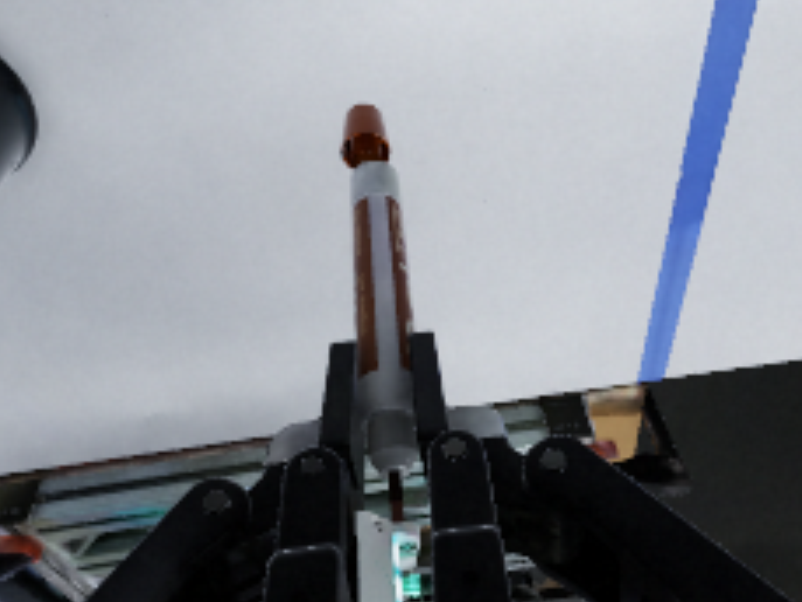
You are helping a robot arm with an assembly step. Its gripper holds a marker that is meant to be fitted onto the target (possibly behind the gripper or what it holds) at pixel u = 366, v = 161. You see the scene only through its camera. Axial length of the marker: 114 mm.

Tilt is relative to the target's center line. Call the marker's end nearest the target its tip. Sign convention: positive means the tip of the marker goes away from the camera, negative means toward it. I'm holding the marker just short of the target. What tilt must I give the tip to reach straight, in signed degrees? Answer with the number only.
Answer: 4

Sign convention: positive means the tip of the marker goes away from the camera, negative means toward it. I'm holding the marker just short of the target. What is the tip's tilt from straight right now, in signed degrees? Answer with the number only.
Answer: -4

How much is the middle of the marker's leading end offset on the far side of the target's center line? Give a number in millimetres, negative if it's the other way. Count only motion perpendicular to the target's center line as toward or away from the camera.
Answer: 5.5

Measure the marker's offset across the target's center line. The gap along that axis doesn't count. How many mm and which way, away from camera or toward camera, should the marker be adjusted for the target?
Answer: 5.5 mm toward the camera.
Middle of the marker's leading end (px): (374, 179)
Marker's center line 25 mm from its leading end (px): (378, 229)
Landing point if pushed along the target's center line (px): (374, 173)
